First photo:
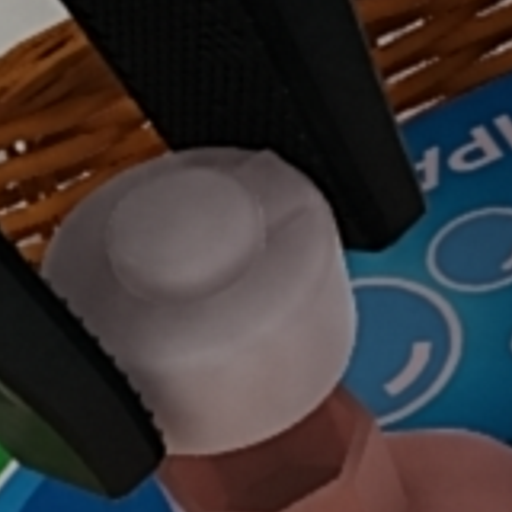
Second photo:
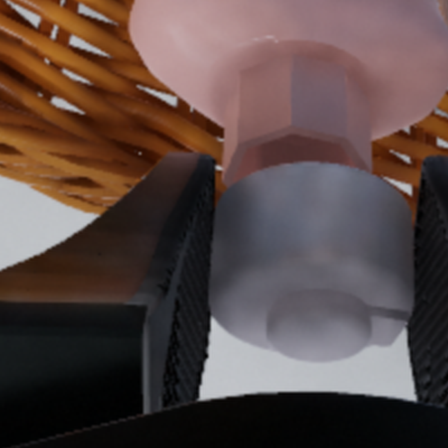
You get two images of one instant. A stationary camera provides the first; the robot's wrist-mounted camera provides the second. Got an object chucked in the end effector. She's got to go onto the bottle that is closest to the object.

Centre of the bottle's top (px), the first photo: (260, 446)
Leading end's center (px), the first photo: (211, 347)
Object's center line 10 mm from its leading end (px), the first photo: (189, 283)
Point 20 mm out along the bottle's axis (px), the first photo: (197, 308)
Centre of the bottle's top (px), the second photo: (296, 176)
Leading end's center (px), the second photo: (314, 213)
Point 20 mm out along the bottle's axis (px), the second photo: (296, 295)
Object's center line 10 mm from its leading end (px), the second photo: (312, 280)
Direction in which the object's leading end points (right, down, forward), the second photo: [-0.04, -0.84, 0.54]
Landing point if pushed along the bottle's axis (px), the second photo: (313, 155)
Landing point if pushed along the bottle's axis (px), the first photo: (241, 413)

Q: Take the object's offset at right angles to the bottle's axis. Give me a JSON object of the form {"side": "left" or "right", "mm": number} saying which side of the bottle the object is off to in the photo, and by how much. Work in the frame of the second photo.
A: {"side": "right", "mm": 2.2}

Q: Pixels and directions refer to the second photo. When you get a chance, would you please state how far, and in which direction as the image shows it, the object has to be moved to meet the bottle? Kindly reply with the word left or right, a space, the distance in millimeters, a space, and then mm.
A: left 2.2 mm

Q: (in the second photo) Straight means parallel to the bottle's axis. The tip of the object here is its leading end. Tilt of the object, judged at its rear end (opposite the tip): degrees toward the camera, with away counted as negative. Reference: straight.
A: -8°

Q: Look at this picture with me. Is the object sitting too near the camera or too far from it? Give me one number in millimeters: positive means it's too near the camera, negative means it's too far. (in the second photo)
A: +4.3 mm

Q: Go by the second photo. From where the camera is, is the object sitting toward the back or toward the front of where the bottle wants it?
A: front

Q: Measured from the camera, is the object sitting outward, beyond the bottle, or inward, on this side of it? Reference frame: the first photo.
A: Outward

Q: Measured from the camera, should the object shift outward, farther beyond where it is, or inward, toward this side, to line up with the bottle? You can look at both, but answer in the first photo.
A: Inward
